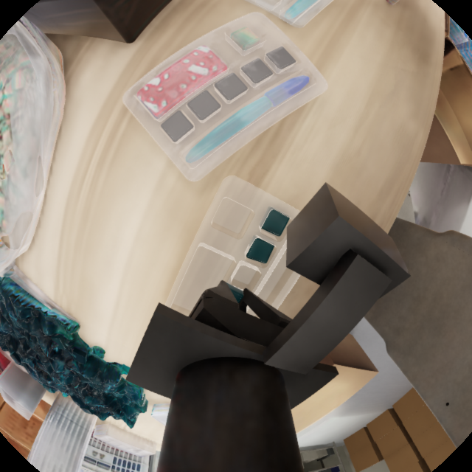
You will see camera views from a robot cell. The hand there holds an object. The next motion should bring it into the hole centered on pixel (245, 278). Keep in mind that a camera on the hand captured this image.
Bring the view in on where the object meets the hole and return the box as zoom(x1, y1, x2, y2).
zoom(170, 230, 270, 330)
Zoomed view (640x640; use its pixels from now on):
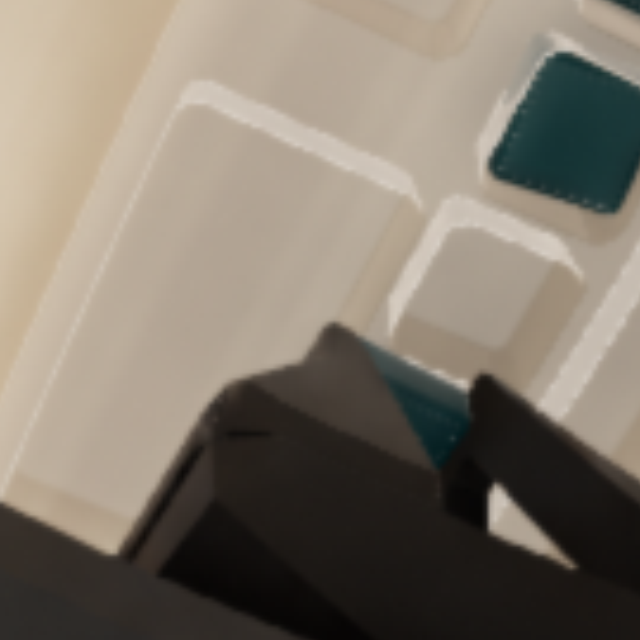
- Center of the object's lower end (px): [375, 409]
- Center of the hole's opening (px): [486, 314]
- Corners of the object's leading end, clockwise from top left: [348, 325], [473, 389], [401, 487], [279, 428]
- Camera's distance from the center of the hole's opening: 19.3 cm
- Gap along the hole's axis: 3.6 mm
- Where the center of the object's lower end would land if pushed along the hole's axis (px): [374, 396]
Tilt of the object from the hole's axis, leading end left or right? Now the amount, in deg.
Right, 4.5°
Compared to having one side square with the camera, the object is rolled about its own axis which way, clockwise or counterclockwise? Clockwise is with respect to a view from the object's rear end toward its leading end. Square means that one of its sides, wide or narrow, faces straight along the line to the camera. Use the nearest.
Clockwise
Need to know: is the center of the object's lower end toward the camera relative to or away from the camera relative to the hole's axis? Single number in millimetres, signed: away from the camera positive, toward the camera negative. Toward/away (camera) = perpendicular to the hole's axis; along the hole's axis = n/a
10.6
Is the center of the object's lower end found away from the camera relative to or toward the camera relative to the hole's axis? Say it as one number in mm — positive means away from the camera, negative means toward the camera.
10.6
